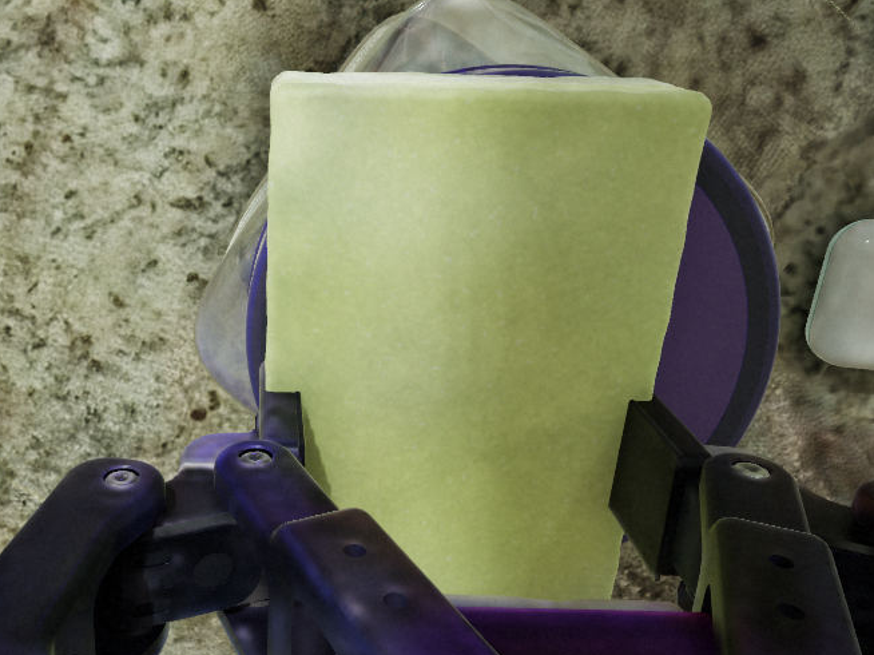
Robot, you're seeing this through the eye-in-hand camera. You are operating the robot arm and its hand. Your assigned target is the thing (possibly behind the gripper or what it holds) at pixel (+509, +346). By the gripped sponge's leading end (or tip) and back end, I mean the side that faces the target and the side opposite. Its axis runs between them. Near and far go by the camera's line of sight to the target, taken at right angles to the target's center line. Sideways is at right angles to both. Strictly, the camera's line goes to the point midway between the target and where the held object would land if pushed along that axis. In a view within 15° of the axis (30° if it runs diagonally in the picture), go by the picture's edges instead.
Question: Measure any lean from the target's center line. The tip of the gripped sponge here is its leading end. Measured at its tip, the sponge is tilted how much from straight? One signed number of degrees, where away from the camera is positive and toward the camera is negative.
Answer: -5.8°
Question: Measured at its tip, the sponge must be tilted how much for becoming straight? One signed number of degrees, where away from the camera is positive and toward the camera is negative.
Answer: +5.8°
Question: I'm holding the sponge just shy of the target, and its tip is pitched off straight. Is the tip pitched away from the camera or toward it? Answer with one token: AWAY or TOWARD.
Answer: TOWARD
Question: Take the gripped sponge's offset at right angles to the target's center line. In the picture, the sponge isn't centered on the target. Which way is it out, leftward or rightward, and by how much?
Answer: Leftward, 15.1 mm
